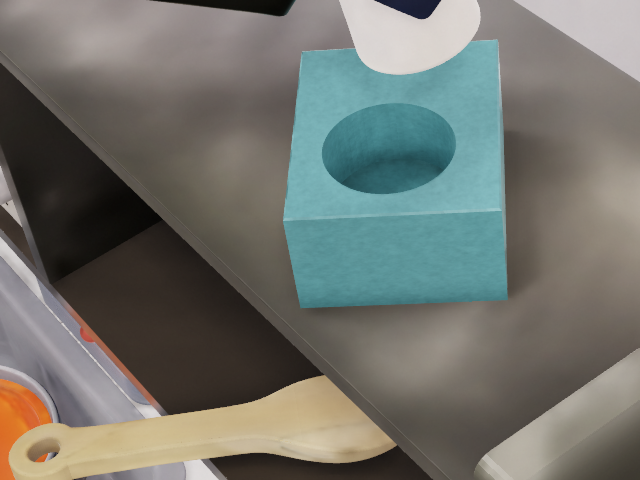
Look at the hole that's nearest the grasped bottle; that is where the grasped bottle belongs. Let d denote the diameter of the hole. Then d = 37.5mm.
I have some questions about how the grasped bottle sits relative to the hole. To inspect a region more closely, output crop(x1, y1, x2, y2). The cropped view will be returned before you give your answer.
crop(290, 0, 620, 330)
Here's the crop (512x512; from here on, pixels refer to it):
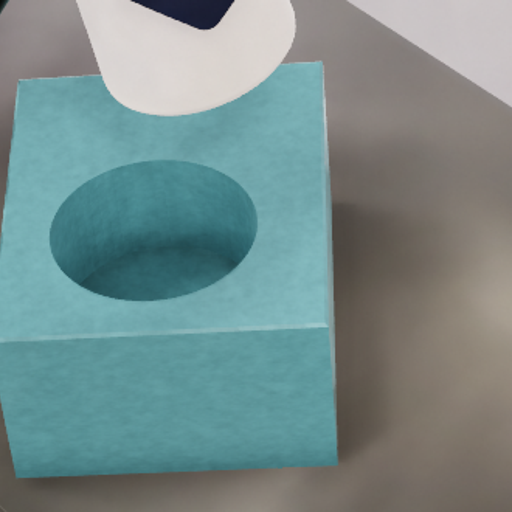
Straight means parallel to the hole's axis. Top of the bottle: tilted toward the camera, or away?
Away
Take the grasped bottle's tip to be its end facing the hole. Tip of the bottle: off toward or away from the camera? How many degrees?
Toward, 2°
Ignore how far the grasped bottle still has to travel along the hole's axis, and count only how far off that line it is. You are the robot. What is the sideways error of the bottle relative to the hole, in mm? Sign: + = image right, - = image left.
+11.9 mm
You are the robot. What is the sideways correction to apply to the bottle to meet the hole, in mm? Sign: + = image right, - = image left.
-11.9 mm
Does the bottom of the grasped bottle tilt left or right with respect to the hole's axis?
Right
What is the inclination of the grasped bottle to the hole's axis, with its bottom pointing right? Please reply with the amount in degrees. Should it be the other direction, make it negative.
12
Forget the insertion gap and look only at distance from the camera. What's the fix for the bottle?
Move it toward the camera.
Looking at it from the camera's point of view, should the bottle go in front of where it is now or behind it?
front
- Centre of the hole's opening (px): [153, 228]
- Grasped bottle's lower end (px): [200, 52]
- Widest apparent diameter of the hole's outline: 209 px
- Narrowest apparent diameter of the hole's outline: 139 px
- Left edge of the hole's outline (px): [49, 241]
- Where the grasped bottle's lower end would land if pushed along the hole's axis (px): [215, 192]
